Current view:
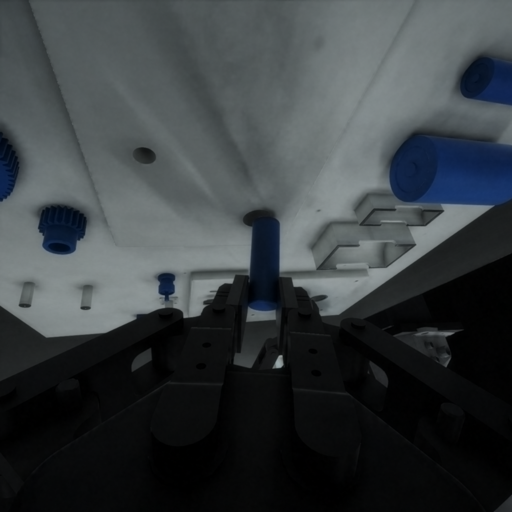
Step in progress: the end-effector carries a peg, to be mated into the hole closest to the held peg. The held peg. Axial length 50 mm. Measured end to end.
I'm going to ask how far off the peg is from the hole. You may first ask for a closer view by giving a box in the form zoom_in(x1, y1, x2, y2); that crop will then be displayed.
zoom_in(180, 160, 330, 310)
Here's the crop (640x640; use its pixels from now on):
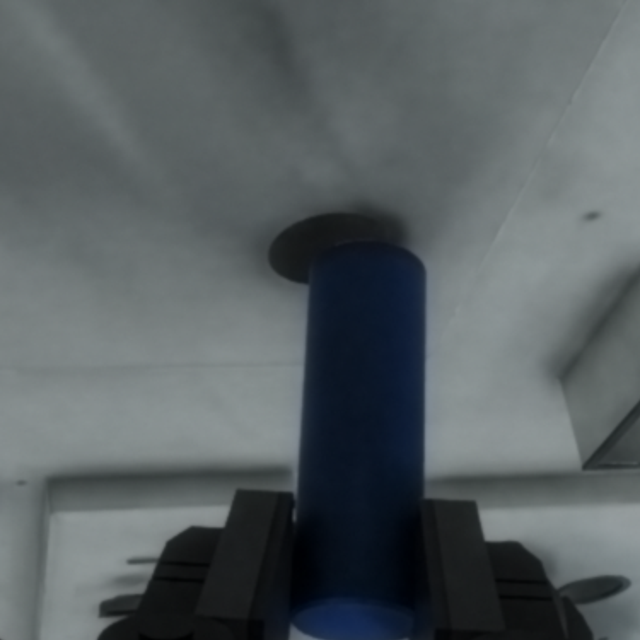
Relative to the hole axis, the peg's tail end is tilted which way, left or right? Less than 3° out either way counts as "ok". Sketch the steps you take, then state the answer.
Leading end at [368, 271]
50 mm back along its center line: [353, 622]
If it were straight, that would be at [433, 619]
The difference has a component of 79.8 px left
At about 8.41 px/mm, that's 79.8 / 8.41 = 9.5 mm
Its tail end leans asin(9.5 / 50) = 11° that way, so its leading end points right
Answer: Left
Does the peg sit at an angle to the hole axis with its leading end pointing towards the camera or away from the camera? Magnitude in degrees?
1° away
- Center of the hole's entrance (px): [329, 250]
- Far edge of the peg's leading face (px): [372, 302]
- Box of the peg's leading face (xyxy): [309, 237, 426, 302]
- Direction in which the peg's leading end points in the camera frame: [0.05, -0.88, 0.46]
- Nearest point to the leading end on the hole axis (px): [333, 275]
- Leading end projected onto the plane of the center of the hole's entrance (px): [363, 246]
